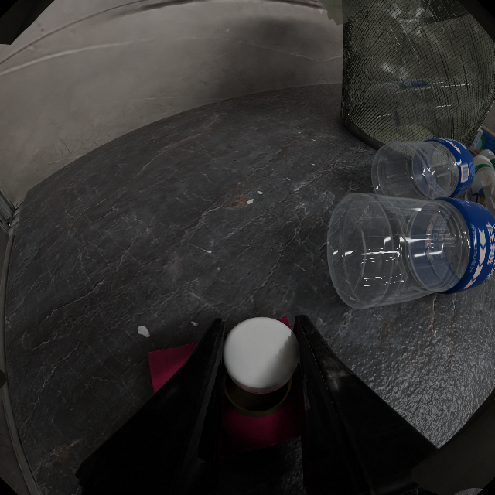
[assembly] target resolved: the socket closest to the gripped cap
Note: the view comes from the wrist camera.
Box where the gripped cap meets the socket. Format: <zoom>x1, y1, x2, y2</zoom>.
<zoom>140, 300, 320, 480</zoom>
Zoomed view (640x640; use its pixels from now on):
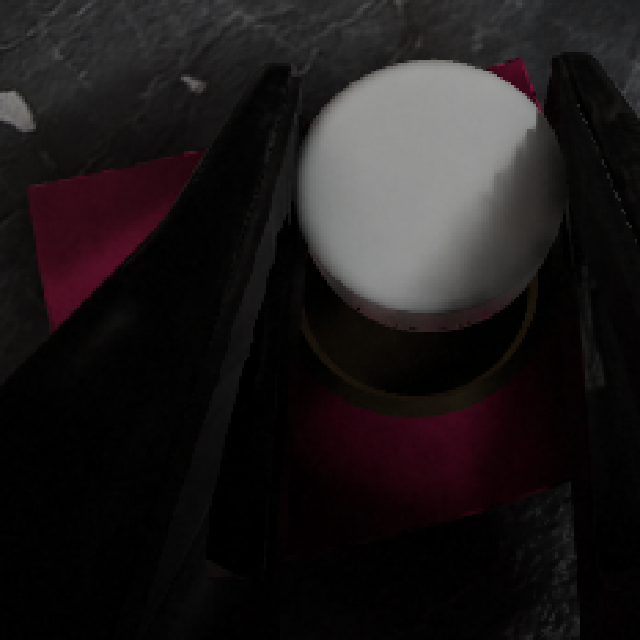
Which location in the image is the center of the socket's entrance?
(414, 282)
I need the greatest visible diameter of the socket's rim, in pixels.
246 px
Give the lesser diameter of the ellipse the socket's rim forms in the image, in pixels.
231 px
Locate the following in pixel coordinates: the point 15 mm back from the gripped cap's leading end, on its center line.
(430, 181)
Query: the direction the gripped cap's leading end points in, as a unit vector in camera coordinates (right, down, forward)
[0.04, 0.67, 0.74]
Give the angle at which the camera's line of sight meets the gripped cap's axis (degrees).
14 degrees
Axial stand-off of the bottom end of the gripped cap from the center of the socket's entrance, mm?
Unclear when looking along the axis: roughly 0 to 12 mm. A look from the side would settle it.
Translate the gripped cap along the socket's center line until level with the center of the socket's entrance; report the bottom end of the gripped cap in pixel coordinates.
(428, 224)
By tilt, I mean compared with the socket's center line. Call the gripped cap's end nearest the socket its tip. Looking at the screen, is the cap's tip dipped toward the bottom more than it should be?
Yes
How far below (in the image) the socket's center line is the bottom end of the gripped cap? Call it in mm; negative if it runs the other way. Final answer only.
-8
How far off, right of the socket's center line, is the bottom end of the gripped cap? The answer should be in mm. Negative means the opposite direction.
+2
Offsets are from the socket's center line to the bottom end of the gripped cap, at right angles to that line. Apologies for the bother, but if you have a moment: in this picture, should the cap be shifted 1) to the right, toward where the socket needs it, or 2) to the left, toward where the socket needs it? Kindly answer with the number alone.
2
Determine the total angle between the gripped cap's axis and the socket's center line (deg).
6 degrees
